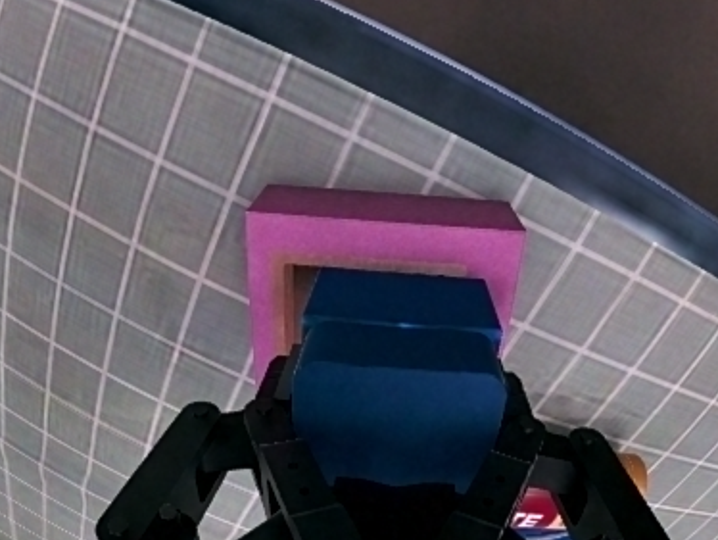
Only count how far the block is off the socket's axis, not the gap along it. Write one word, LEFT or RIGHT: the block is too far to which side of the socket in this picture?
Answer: RIGHT
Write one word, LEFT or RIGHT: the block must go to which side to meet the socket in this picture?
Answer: LEFT
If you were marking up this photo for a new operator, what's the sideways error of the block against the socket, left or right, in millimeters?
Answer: Right, 13.4 mm
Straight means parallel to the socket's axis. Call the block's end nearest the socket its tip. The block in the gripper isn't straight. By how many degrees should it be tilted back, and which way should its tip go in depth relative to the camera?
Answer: 3°, tip toward the camera
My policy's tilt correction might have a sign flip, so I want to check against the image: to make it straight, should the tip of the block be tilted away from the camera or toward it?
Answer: The tip should be tilted toward the camera.
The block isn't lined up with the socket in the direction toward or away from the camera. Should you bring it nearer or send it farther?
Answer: Farther
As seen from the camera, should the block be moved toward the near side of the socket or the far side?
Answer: far
